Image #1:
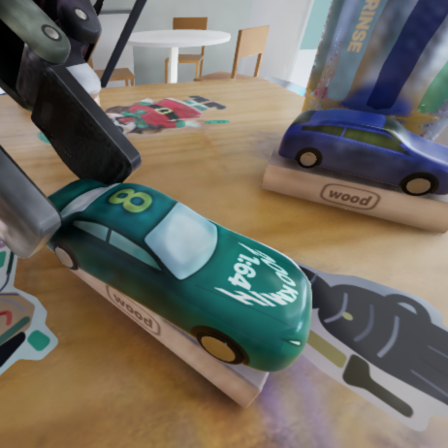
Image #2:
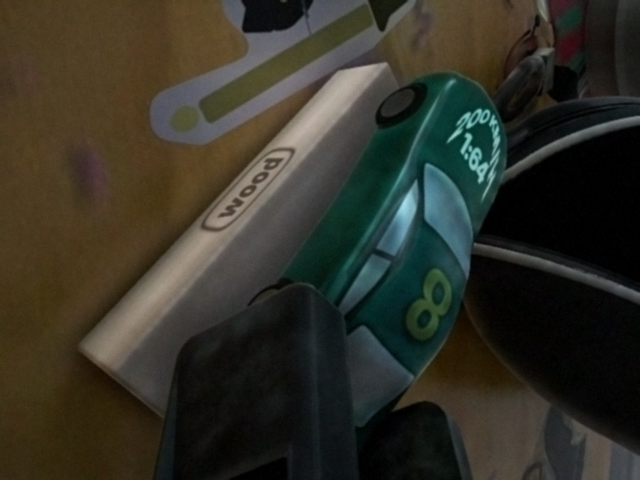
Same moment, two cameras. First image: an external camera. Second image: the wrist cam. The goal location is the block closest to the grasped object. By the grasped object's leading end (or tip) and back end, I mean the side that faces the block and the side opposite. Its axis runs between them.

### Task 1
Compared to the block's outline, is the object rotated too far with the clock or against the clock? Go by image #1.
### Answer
against
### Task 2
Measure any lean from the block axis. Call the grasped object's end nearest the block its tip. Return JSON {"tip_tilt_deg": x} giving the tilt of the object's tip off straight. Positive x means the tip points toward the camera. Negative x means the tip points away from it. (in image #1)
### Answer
{"tip_tilt_deg": 2}
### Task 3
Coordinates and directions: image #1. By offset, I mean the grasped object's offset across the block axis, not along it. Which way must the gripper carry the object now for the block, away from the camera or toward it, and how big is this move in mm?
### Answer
Away from the camera, 5.5 mm.
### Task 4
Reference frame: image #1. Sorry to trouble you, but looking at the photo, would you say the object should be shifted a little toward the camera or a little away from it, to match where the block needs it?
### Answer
away
